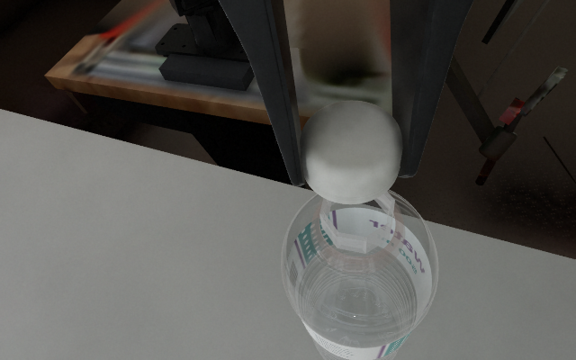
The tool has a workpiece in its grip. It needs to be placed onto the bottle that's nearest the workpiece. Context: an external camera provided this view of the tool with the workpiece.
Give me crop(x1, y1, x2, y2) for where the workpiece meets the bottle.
crop(260, 90, 430, 260)
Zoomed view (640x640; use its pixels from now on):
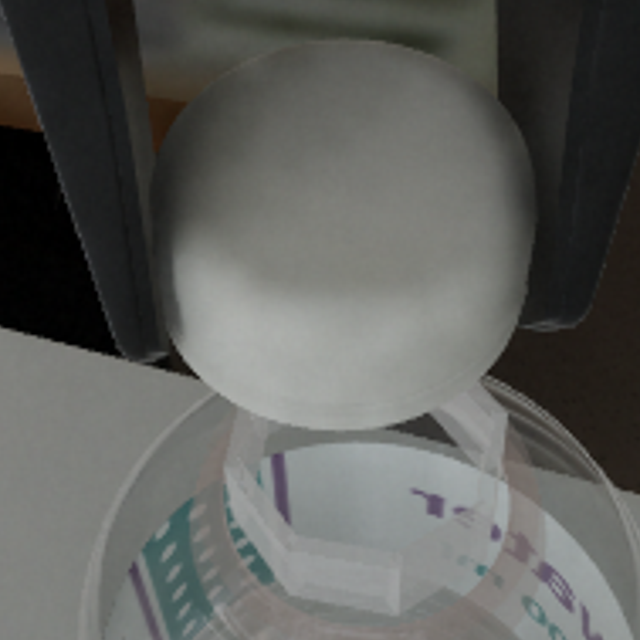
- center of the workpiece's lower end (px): (336, 269)
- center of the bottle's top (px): (363, 439)
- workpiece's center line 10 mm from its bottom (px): (337, 191)
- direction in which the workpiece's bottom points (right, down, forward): [0.14, 0.52, 0.84]
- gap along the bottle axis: 11.7 mm
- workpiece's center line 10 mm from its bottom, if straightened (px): (335, 187)
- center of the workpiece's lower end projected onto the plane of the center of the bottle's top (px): (338, 350)
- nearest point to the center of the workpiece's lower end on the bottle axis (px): (365, 362)
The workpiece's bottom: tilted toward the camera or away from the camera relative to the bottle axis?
away
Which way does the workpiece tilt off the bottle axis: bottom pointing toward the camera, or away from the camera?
away
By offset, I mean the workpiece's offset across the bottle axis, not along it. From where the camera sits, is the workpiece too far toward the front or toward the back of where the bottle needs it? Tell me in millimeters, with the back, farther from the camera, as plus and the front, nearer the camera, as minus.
+8.7 mm
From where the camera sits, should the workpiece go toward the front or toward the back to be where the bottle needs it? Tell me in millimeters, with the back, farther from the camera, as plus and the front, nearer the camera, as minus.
-8.7 mm
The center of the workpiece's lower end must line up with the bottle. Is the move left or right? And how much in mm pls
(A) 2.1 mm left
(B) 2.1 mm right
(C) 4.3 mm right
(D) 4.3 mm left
B
